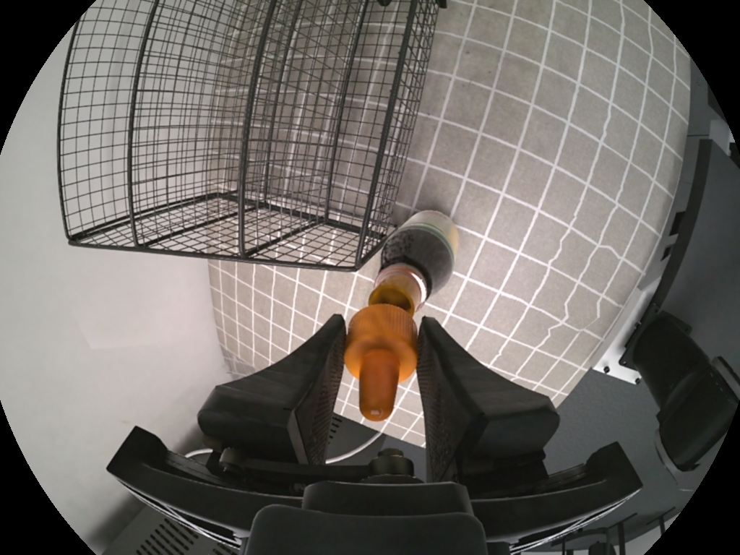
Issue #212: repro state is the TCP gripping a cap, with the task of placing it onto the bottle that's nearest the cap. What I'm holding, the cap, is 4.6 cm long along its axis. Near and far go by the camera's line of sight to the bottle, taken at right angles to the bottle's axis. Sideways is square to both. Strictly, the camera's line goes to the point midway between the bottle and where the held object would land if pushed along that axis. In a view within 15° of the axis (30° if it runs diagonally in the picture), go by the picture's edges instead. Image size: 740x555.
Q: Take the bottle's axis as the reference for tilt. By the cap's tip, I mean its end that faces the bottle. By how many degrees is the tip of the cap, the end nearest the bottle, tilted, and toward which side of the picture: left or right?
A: 14° to the left

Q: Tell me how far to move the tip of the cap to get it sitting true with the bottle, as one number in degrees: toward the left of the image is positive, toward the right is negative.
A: -14°
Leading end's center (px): [382, 333]
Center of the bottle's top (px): [390, 307]
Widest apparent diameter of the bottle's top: 48 px
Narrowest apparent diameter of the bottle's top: 40 px
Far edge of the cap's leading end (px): [369, 356]
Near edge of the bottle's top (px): [401, 288]
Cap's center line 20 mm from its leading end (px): [379, 363]
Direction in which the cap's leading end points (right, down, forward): [0.09, -0.44, 0.90]
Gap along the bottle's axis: 20.8 mm
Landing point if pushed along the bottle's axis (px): [394, 310]
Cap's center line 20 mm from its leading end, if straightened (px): [367, 360]
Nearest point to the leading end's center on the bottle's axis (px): [378, 328]
